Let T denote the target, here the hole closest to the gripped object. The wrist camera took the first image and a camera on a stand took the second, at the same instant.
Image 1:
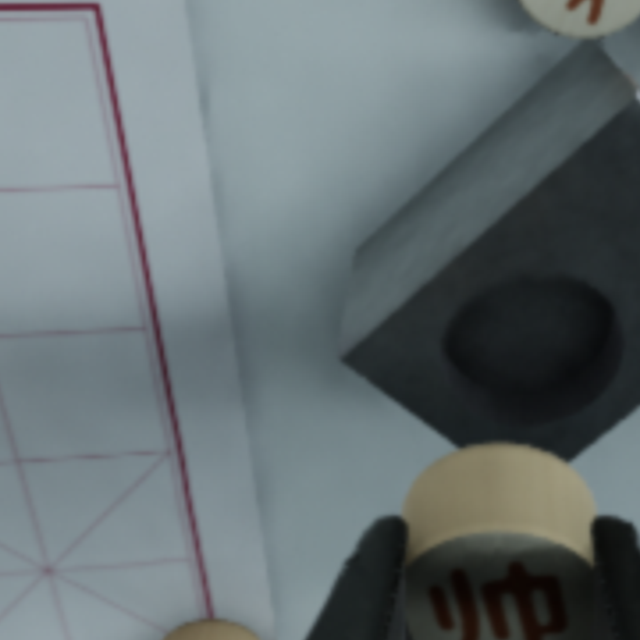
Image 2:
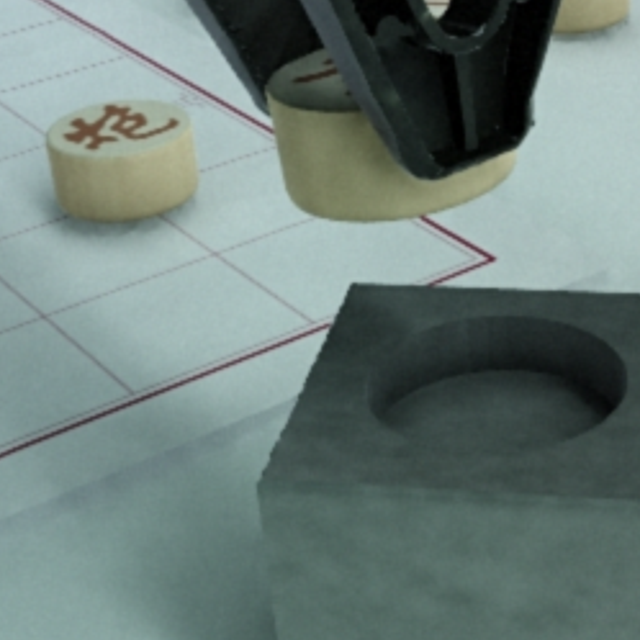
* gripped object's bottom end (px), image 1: (499, 511)
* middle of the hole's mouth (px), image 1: (533, 352)
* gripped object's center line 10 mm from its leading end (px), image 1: (499, 587)
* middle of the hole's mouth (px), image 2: (495, 380)
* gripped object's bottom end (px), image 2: (402, 177)
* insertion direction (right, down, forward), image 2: [0.06, 0.85, 0.52]
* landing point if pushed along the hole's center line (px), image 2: (418, 370)
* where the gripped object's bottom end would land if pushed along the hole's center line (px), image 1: (485, 382)

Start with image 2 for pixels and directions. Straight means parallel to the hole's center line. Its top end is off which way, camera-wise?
Away from the camera.

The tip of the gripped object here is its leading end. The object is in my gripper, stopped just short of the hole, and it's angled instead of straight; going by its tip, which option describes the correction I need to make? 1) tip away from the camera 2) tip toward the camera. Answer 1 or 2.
1

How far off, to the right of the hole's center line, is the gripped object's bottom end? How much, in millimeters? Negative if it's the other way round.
-9

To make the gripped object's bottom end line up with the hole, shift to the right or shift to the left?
right

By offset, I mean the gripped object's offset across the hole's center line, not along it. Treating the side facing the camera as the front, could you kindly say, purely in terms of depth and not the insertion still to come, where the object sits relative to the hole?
Behind it

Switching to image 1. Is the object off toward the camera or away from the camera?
away from the camera
